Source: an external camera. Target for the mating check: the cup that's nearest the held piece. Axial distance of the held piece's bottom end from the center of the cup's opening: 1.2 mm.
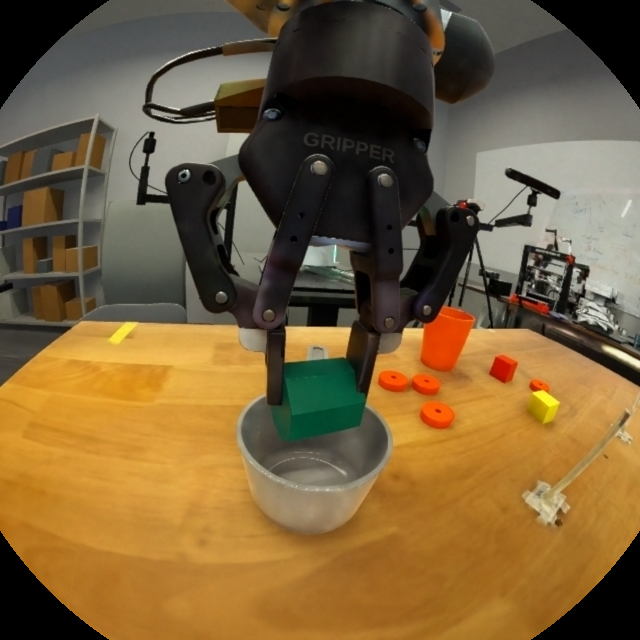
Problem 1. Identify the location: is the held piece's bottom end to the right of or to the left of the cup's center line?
Left
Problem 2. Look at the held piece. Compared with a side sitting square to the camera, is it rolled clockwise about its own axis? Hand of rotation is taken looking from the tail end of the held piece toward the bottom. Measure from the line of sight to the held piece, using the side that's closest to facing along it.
No
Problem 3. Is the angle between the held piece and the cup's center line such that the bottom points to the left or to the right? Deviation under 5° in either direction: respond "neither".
neither
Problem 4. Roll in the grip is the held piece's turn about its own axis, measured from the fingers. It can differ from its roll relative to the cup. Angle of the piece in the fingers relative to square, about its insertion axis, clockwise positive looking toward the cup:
-13°
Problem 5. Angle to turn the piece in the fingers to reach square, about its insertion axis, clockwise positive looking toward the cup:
+13°
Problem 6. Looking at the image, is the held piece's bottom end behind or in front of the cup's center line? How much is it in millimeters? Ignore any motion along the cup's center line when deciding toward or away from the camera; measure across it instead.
In front, 1 mm
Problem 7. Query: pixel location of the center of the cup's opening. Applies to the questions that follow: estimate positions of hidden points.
(315, 427)
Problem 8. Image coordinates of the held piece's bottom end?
(310, 425)
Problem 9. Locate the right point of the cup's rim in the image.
(387, 434)
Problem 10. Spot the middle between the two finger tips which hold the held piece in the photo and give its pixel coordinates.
(314, 396)
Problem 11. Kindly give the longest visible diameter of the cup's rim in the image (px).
147 px
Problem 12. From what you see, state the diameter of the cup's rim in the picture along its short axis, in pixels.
96 px
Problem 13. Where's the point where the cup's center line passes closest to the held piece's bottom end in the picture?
(316, 425)
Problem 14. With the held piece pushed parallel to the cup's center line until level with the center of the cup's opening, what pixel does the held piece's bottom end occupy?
(309, 427)
